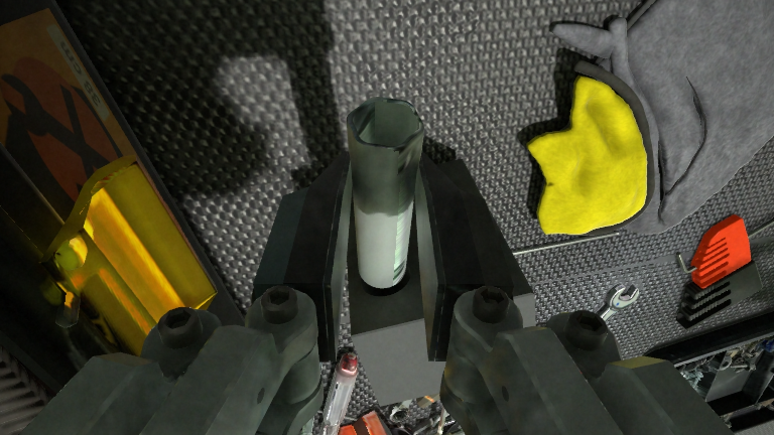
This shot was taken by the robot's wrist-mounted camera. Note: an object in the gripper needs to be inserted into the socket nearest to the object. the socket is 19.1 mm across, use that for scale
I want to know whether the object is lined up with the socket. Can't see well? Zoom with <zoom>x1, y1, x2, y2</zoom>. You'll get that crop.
<zoom>250, 40, 510, 300</zoom>
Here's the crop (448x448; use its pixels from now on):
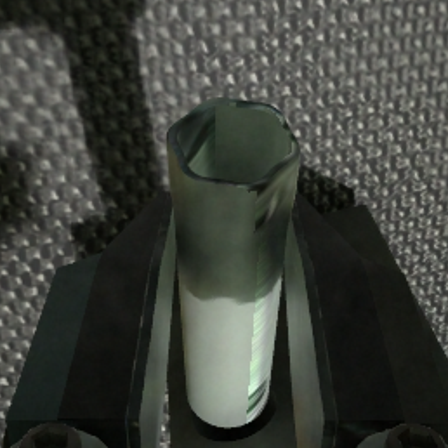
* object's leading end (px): (227, 392)
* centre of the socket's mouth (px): (233, 408)
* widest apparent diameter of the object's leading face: 81 px
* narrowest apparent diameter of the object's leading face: 72 px
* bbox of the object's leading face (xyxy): [187, 357, 268, 429]
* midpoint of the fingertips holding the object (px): (230, 207)
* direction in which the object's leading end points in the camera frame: [-0.02, 0.56, 0.83]
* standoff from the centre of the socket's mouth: 0.53 cm
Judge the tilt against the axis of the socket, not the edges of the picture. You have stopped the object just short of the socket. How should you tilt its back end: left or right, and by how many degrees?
Left, 8°
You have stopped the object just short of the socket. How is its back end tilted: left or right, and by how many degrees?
Right, 8°
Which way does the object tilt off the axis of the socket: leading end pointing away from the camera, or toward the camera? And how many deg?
away, 22°
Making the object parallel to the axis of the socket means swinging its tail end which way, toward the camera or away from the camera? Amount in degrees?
away, 22°
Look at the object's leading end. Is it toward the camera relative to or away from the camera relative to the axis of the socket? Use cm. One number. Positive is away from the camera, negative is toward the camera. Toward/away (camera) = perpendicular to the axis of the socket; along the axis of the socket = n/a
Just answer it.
-0.04
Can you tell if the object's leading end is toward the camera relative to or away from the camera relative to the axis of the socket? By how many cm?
toward, 0.04 cm
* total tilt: 24°
